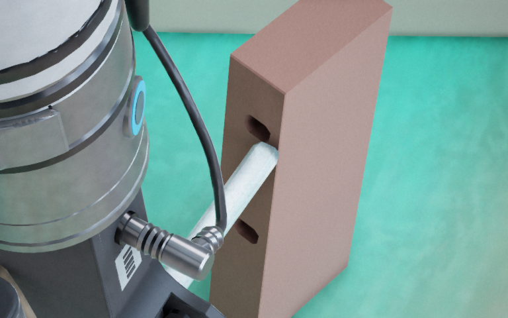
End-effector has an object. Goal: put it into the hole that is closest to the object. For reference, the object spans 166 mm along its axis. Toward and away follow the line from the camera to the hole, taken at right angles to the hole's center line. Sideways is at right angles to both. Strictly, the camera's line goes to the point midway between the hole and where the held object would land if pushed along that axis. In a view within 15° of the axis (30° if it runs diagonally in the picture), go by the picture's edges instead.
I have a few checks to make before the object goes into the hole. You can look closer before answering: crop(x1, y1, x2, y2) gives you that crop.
crop(180, 110, 310, 240)
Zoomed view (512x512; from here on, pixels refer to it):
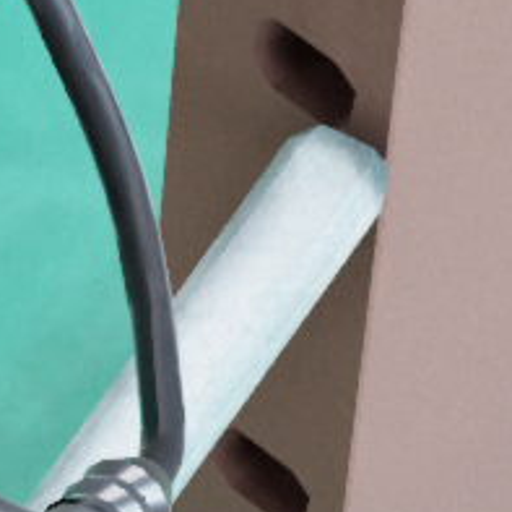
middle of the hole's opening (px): (303, 75)
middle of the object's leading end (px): (347, 160)
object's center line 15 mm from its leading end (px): (262, 277)
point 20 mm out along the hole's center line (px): (149, 200)
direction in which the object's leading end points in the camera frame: [0.49, -0.68, 0.55]
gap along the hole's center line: 1.5 mm
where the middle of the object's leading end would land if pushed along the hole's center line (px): (358, 151)
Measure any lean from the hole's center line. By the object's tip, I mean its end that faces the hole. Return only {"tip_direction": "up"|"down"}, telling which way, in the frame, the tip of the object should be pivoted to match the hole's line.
{"tip_direction": "down"}
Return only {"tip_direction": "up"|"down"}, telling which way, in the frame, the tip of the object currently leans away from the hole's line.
{"tip_direction": "up"}
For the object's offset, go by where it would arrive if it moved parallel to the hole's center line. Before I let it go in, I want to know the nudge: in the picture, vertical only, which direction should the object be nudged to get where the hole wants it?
Up
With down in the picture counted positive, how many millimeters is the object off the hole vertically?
8.2 mm
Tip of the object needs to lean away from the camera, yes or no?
No
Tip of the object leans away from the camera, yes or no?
Yes
